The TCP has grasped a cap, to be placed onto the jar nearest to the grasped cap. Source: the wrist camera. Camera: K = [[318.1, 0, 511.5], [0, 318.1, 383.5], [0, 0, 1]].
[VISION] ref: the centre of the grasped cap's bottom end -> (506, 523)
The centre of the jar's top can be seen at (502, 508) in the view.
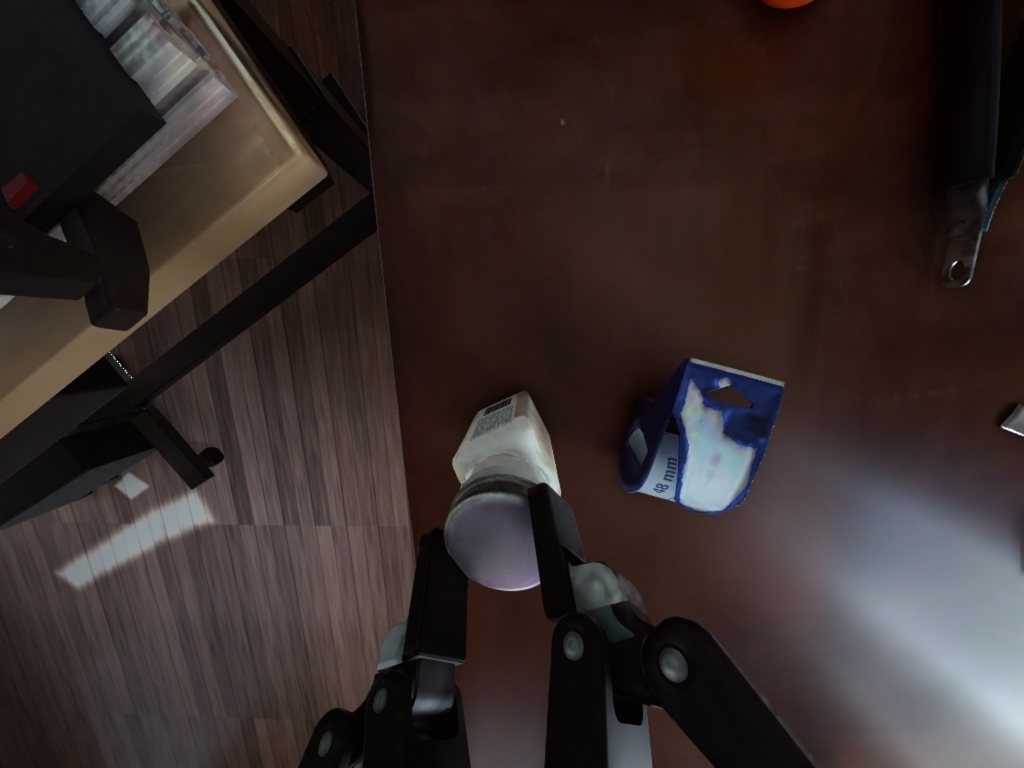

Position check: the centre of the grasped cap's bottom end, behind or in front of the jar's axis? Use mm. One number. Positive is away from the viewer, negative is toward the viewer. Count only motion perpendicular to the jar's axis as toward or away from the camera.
0.2

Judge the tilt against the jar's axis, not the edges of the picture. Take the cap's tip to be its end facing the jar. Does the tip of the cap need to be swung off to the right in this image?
No.

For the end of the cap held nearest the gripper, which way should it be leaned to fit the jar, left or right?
right

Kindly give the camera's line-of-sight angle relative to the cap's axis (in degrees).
42

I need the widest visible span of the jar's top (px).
94

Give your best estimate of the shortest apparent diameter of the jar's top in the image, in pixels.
84

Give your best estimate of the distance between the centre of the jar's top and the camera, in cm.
14.0 cm

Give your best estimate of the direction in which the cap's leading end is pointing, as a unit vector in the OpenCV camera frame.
[0.15, -0.30, 0.94]

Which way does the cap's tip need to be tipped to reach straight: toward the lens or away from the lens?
Away from the lens, by 7°.

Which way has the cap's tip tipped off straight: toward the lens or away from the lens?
Toward the lens, by 7°.

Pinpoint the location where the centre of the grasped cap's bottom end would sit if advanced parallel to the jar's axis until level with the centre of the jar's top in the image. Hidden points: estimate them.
(507, 509)

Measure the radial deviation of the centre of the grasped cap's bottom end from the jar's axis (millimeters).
2.1
